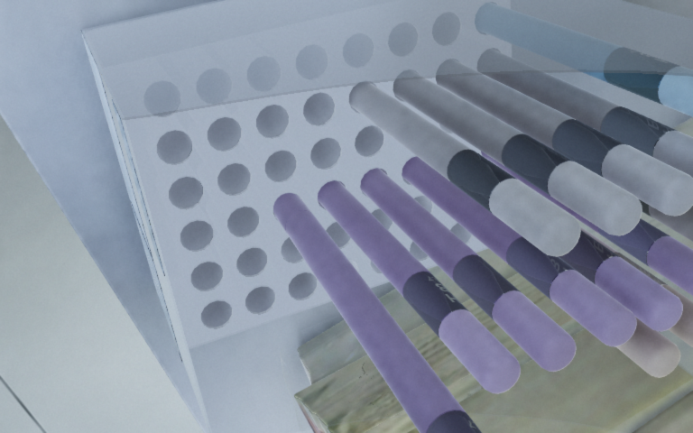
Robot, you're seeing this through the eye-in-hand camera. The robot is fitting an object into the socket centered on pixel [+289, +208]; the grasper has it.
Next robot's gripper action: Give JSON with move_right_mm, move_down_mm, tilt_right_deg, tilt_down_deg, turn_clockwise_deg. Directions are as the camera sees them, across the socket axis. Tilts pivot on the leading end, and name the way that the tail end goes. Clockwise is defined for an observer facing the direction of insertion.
{"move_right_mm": 3.3, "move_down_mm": 5.5, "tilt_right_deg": 1, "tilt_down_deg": 0, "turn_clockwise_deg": 0}
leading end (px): [286, 205]
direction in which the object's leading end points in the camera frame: [-0.35, -0.41, 0.84]
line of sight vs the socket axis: 30 deg
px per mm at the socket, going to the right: 3.3
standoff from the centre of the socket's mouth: 8.7 mm
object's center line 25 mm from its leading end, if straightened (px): [317, 244]
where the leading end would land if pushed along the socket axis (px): [277, 193]
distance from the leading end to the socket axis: 6.4 mm
